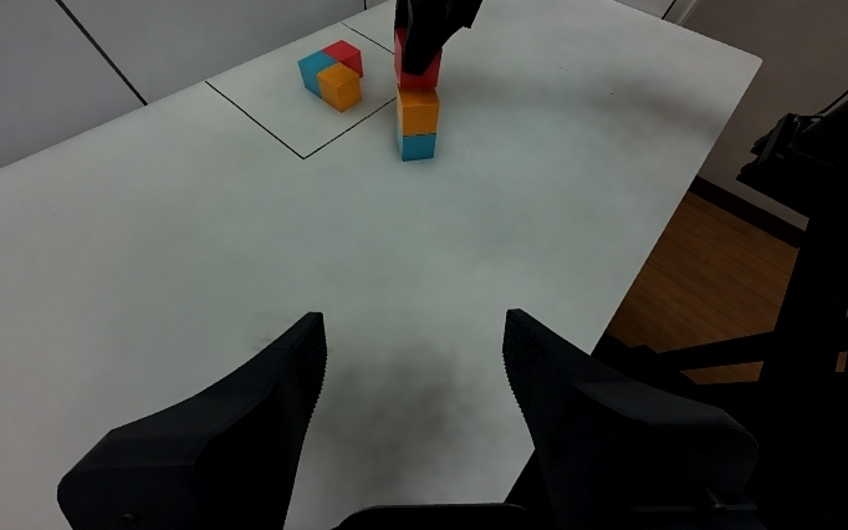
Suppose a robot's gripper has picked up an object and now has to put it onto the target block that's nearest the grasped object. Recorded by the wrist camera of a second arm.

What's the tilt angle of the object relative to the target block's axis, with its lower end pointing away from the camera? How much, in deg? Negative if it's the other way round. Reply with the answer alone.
-2

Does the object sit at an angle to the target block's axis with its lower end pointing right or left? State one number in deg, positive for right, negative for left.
-2

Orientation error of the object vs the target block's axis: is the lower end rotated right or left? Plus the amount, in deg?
2 deg left

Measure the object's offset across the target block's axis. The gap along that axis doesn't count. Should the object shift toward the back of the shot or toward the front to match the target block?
Toward the front

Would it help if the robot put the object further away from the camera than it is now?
No
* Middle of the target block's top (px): (417, 92)
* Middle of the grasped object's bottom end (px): (415, 77)
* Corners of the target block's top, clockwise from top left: (396, 82), (432, 80), (440, 103), (402, 106)
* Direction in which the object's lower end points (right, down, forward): [-0.09, 0.52, 0.85]
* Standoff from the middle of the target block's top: 3.6 mm
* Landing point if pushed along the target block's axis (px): (414, 80)
